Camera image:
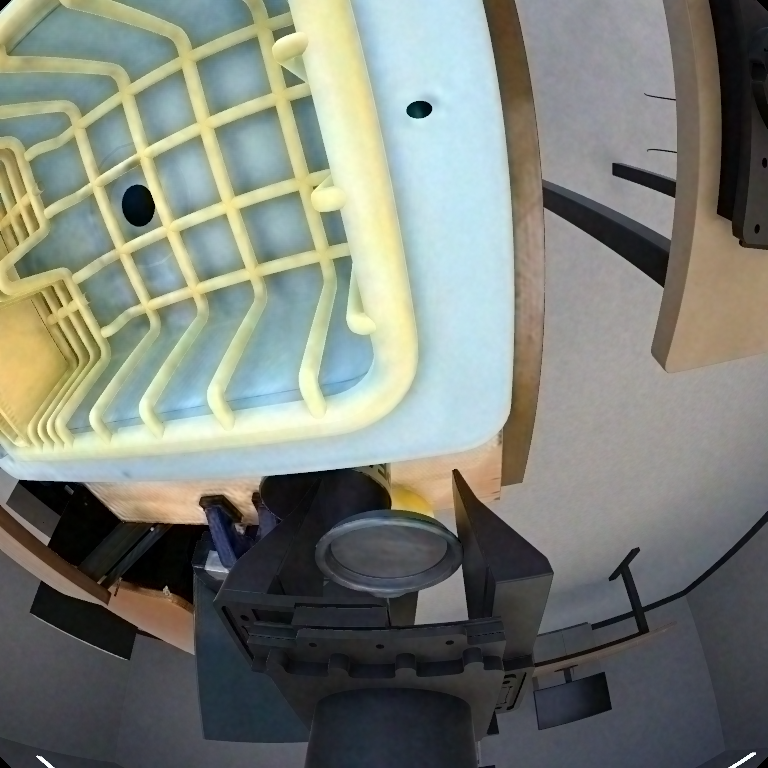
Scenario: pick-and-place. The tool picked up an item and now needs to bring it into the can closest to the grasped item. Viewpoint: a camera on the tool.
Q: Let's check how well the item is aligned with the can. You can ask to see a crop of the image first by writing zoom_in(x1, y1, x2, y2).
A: zoom_in(230, 320, 630, 720)
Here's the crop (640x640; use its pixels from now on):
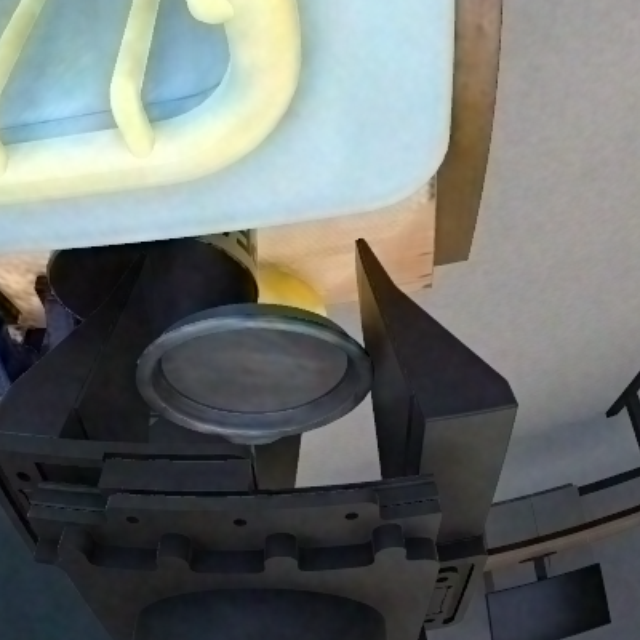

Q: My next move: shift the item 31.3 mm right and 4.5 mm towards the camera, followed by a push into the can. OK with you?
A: Not yet. That move goes the wrong way. Tilt the item's rear end 7° away from the camera, pivoting on its leading end. Move the item 31.3 mm left and 4.5 mm towards the camera. Then push it straight in.

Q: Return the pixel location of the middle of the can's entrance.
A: x=151, y=293

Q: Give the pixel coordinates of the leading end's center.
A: x=254, y=364

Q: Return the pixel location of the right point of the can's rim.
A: x=254, y=298

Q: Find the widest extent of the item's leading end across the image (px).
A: 203

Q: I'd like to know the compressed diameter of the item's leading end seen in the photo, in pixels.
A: 108

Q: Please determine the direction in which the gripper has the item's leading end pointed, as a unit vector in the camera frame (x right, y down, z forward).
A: [0.00, -0.52, 0.85]

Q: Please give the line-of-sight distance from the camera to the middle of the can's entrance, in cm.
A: 18.2 cm

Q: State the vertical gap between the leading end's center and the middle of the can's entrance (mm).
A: 20.2

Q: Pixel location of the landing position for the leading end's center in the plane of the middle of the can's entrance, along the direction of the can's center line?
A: x=253, y=306
